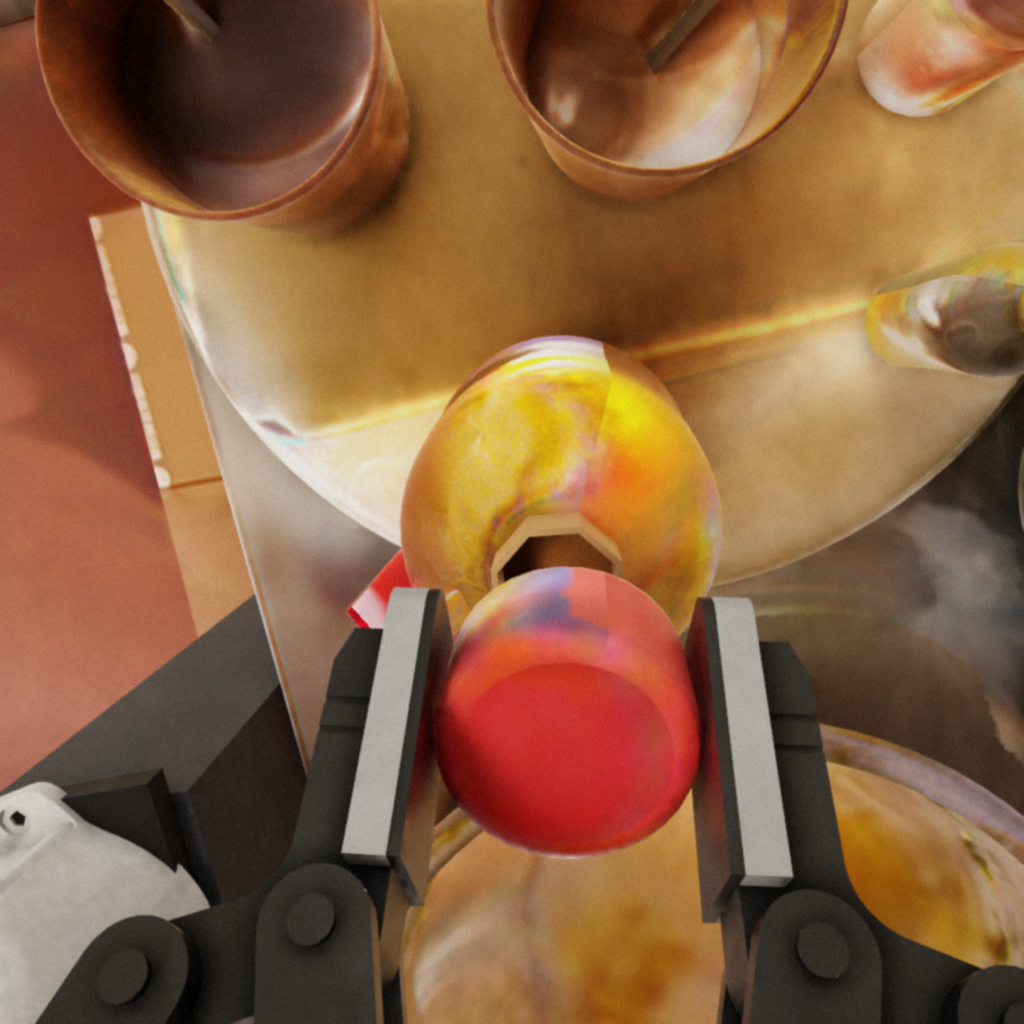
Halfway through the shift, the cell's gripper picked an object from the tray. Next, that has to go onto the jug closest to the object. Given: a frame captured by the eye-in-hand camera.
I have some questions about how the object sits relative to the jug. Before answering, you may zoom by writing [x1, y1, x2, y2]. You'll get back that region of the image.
[400, 460, 810, 870]
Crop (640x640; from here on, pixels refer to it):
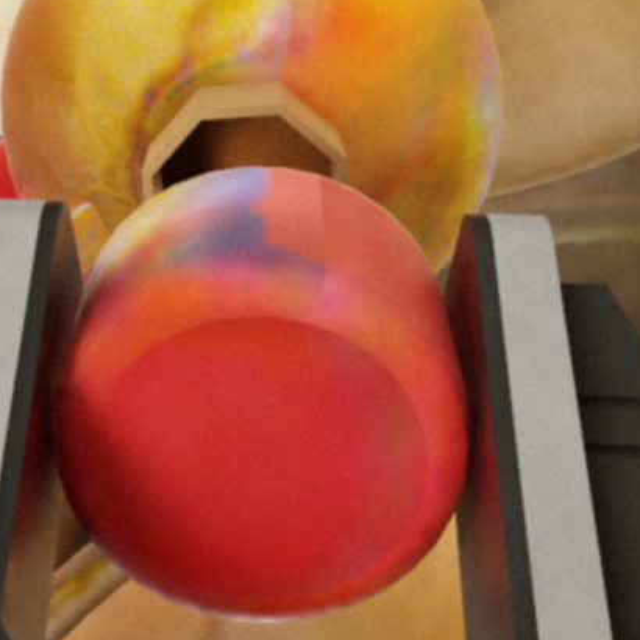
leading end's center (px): (261, 328)
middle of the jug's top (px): (247, 207)
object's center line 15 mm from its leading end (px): (260, 415)
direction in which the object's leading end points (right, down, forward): [0.07, -0.33, 0.94]
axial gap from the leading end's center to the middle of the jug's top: 51 mm
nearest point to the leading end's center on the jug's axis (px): (245, 351)
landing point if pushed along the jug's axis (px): (258, 191)

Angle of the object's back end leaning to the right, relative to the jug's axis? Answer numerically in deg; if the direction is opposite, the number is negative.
-1

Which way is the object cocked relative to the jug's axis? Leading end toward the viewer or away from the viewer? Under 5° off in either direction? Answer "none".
toward

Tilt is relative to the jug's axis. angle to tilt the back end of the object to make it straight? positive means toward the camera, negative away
+9°

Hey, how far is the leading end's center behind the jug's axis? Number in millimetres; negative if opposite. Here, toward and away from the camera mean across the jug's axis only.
-2

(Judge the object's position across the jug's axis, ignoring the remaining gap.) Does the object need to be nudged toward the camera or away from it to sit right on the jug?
Away from it
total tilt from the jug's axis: 9°
